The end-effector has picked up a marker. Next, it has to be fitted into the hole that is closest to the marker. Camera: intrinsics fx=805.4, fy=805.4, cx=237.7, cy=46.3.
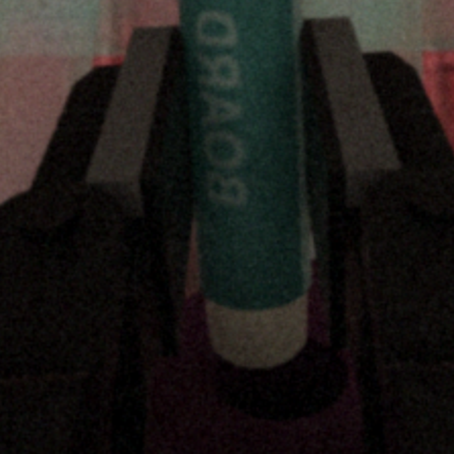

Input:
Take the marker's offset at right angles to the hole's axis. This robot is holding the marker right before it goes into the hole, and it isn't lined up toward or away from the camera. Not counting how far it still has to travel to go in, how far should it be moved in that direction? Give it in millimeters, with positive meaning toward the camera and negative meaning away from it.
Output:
+4.8 mm
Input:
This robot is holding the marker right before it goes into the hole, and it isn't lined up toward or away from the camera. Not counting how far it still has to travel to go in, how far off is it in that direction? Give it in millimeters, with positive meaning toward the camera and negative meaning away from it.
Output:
-4.8 mm
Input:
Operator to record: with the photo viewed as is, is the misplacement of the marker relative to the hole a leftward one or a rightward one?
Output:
Leftward
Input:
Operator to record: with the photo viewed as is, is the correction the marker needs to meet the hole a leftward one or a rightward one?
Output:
Rightward
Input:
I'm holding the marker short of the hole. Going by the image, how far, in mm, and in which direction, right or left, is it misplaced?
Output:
2.9 mm, left
